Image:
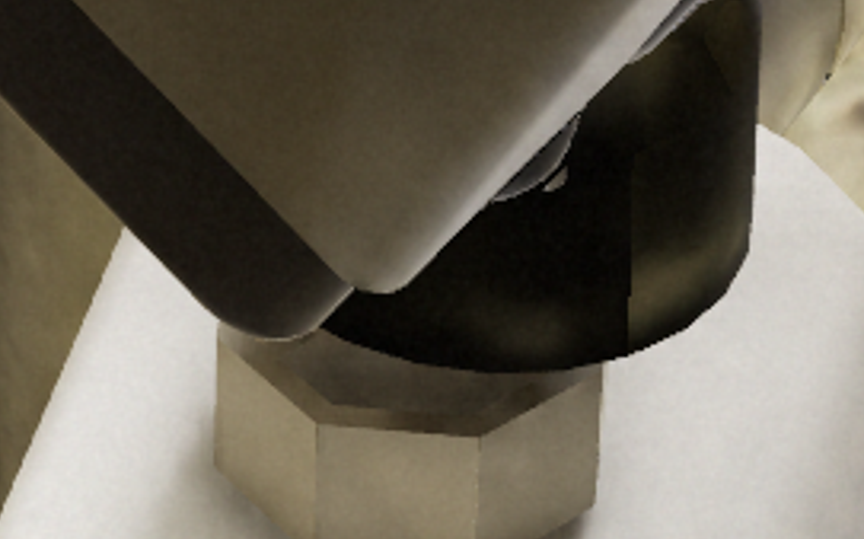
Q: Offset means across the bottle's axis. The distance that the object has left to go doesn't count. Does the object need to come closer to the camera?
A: No.

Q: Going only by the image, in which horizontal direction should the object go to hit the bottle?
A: Leftward

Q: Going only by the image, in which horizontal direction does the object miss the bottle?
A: Rightward

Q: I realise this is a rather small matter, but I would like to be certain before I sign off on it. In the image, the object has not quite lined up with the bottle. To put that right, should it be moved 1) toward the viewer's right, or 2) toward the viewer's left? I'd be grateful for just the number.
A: 2
